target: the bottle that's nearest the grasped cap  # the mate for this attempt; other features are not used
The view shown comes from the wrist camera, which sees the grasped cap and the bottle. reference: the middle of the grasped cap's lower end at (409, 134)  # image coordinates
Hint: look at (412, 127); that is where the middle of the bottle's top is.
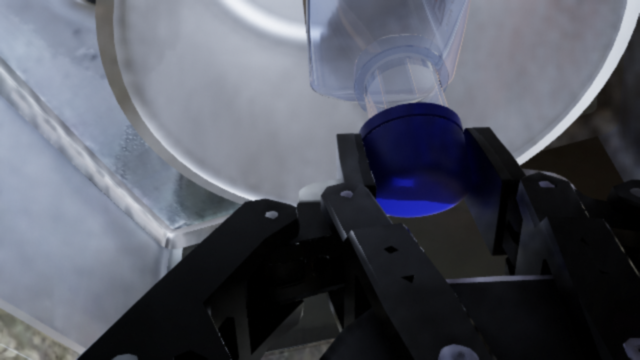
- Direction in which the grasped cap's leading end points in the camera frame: [-0.06, -0.86, 0.50]
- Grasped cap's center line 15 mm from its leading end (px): (416, 176)
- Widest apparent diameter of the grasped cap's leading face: 105 px
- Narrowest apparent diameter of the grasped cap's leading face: 57 px
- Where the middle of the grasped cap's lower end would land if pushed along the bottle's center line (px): (406, 122)
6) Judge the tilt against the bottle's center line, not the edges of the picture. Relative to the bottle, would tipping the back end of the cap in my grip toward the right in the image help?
Yes
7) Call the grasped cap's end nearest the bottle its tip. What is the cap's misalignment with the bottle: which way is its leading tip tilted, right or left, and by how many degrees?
Right, 4 degrees
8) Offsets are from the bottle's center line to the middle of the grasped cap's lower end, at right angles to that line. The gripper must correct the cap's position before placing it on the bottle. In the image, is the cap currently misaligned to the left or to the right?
To the left
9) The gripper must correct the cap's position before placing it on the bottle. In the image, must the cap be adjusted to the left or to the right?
To the right
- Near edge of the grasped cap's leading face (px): (400, 104)
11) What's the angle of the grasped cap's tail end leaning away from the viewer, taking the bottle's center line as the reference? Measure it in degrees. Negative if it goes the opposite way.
9
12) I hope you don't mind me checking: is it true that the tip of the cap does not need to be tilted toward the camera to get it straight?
Yes
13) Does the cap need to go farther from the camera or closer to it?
Farther from the camera, by 3 mm.
